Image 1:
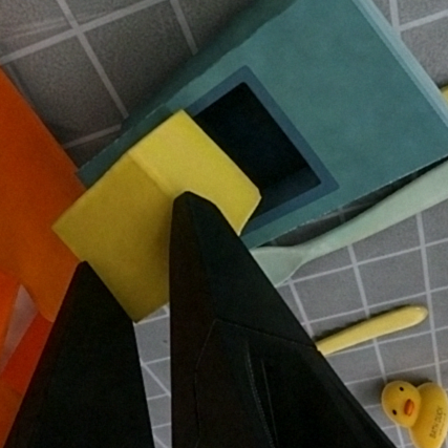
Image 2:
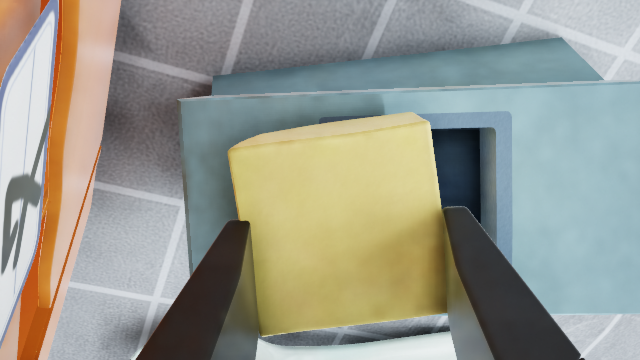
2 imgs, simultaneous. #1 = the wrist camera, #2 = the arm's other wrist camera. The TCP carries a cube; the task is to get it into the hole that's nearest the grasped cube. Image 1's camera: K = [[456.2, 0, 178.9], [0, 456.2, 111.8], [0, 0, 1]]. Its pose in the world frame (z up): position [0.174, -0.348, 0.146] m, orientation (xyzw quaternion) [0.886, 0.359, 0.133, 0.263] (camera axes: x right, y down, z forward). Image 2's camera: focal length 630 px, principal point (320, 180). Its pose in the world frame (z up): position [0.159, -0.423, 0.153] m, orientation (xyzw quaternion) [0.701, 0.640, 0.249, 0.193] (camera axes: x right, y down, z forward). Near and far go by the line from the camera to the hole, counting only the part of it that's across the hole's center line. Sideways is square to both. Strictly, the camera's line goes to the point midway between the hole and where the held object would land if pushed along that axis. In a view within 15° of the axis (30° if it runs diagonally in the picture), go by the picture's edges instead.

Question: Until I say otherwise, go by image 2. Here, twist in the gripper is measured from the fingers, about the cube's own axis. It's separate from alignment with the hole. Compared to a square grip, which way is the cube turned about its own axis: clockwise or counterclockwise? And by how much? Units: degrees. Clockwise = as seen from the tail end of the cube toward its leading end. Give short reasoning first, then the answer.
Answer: Across its leading end, its midline runs from (269, 207) to (424, 186)
Square in the fingers, that would run from (269, 201) to (424, 192)
So it's rolled about 4° counterclockwise
=> 4 degrees counterclockwise
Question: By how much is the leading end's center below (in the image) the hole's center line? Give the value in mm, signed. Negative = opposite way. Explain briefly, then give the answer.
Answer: Leading end at (346, 197), hole at (416, 207)
Gap along the axis ≈ 4.0 mm
Pushed straight in, it lands at (346, 193)
Its miss has a component of 12.5 px up in the image
Scale that way ≈ 4.27 px/mm
Offset = 12.5 / 4.27 = 2.9 mm
=> -2.9
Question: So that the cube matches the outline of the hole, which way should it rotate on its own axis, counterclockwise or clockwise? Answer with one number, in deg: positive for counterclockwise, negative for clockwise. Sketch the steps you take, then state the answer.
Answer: Across its leading end, its midline runs from (269, 207) to (424, 186)
Matched to the hole, that would run from (268, 199) to (424, 195)
So it's rolled about 6° counterclockwise
=> -6
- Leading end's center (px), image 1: (184, 182)
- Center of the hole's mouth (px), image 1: (234, 162)
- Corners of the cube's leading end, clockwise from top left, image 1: (113, 172), (182, 106), (264, 193), (186, 249)
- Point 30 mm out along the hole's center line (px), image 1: (198, 213)
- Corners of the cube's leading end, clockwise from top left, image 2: (257, 132), (414, 110), (433, 260), (281, 279)
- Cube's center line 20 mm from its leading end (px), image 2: (343, 217)
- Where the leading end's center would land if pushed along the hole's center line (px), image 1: (189, 176)
